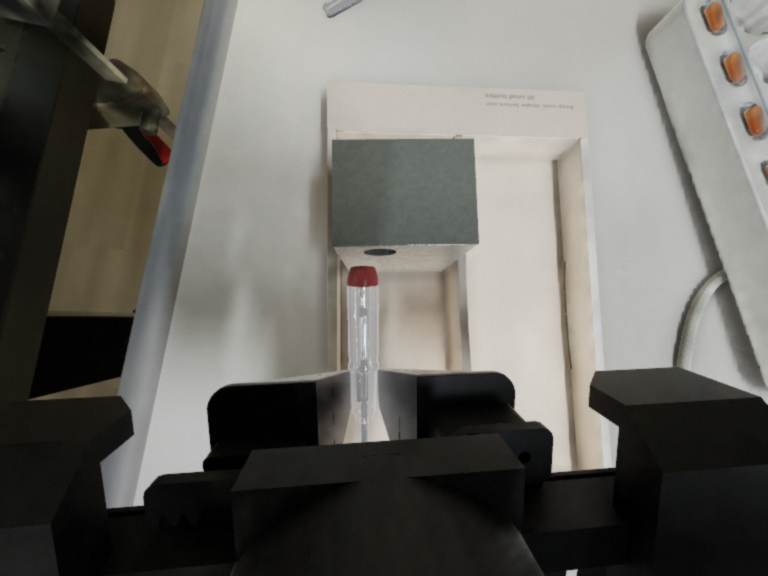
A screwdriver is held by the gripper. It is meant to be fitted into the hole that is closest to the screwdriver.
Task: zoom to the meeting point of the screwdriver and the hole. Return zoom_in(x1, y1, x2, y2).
zoom_in(290, 200, 480, 390)
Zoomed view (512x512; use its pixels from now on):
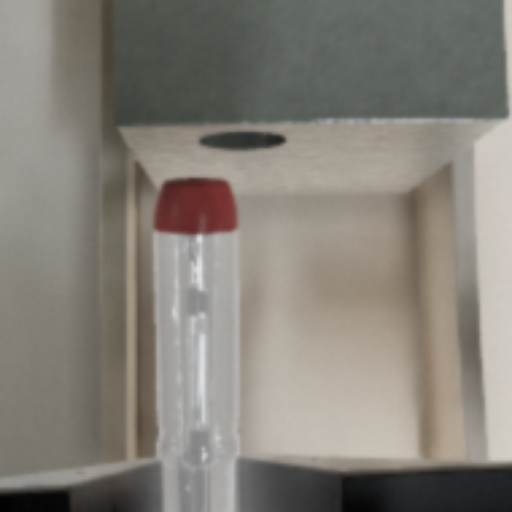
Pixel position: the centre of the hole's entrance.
x=242, y=141
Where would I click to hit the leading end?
x=195, y=179
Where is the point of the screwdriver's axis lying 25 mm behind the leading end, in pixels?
x=197, y=318
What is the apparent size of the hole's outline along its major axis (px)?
88
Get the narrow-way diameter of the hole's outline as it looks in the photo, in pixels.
19
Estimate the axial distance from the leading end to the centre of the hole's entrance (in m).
0.008
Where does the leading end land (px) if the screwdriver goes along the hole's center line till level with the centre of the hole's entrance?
x=195, y=135
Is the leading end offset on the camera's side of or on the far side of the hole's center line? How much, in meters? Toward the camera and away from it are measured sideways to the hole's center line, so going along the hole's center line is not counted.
Unclear from this view: probably between 0.010 m to the camera's side and 0.000 m. I'd look again from closer, or from another side.
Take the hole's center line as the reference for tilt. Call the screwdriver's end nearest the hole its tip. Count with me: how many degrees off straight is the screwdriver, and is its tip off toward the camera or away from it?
13 degrees, toward the camera.
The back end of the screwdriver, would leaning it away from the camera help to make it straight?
No
